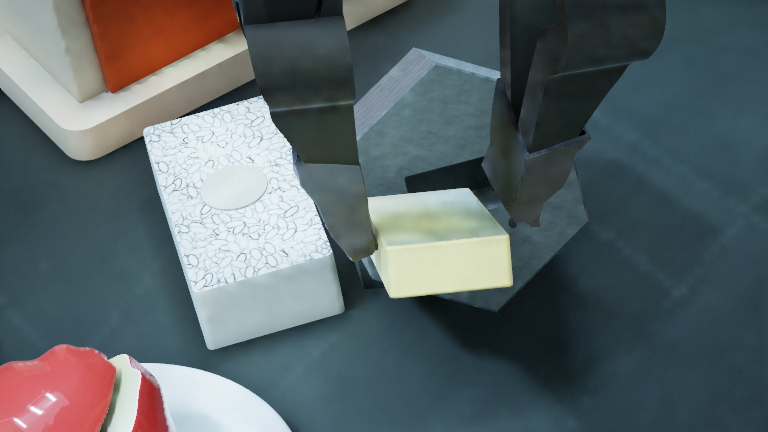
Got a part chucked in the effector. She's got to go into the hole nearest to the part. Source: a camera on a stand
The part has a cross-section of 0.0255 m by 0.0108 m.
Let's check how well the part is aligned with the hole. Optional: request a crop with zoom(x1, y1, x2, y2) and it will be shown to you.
zoom(240, 40, 580, 380)
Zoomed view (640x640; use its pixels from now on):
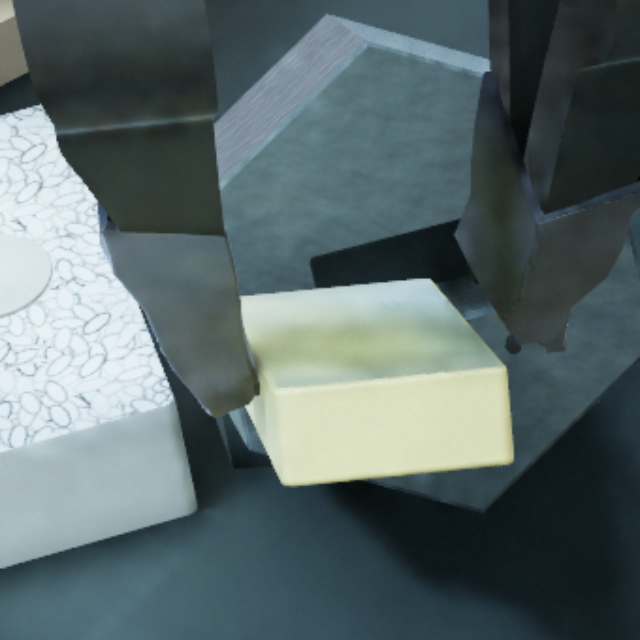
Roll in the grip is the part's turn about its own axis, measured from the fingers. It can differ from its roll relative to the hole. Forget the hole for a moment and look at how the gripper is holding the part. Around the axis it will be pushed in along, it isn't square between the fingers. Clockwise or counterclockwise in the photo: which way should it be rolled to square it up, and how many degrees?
counterclockwise, 2 degrees
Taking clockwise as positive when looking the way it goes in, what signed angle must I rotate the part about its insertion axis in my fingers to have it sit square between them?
-2°
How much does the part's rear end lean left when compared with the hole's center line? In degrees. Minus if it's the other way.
1
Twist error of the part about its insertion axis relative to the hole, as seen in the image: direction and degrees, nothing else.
clockwise 9°
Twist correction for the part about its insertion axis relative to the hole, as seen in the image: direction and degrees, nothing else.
counterclockwise 9°
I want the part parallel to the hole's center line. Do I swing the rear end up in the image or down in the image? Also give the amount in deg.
0°
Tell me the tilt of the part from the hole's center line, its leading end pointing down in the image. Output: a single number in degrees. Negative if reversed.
0
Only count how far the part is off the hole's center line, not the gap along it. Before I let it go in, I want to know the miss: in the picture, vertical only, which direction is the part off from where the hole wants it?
Down
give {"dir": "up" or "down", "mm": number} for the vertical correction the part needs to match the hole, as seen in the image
{"dir": "up", "mm": 4.8}
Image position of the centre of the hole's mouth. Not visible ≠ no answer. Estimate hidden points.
[425, 279]
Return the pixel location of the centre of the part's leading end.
[332, 330]
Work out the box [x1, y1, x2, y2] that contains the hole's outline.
[308, 203, 542, 354]
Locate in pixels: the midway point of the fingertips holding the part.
[360, 349]
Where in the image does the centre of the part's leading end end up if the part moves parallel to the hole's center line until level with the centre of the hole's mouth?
[322, 318]
